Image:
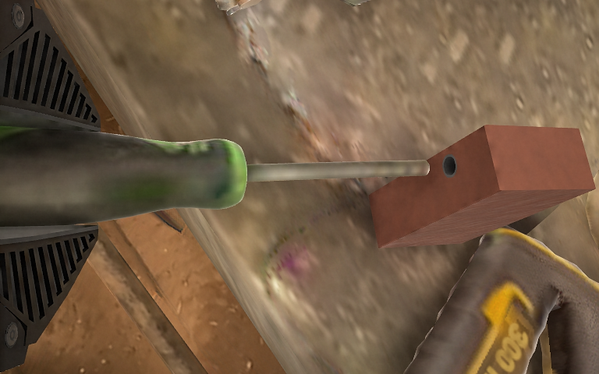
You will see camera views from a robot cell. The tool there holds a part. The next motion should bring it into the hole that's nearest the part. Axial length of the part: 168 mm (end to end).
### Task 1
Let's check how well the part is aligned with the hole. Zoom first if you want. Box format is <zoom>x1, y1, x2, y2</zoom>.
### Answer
<zoom>350, 100, 470, 220</zoom>
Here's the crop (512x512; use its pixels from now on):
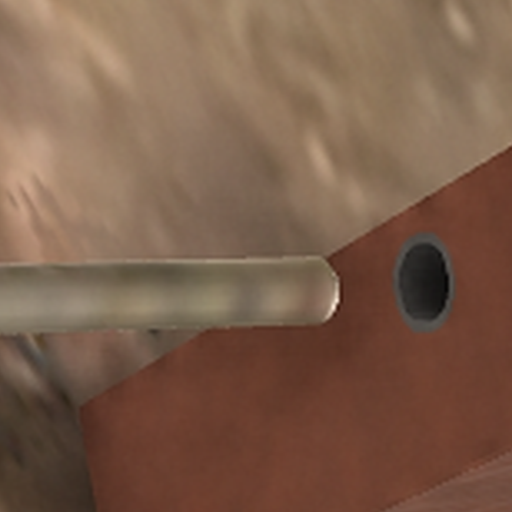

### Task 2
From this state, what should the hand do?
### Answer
Tilt the part's back end 4 degrees to the near side, pivoting on its leading end. Move the part 0.7 mm toward the top of the picture and 6.1 mm to the near side. Then push it straight in.

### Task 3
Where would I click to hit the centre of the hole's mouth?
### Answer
[423, 282]

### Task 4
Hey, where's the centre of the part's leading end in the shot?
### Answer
[325, 290]

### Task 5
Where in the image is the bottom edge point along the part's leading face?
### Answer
[325, 324]

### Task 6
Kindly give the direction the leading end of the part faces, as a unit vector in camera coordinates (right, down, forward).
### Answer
[0.92, -0.01, 0.39]

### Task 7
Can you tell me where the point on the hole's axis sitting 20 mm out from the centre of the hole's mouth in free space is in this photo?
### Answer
[223, 281]

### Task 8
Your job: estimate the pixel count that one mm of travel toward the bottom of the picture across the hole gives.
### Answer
12.2

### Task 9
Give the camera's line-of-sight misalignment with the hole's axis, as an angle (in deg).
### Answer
51

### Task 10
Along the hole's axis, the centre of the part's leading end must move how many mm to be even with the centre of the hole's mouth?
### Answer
5.3 mm

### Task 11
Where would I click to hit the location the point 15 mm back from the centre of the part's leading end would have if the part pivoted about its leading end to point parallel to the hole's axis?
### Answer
[175, 290]

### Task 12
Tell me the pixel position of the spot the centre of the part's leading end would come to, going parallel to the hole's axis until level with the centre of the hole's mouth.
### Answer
[376, 291]
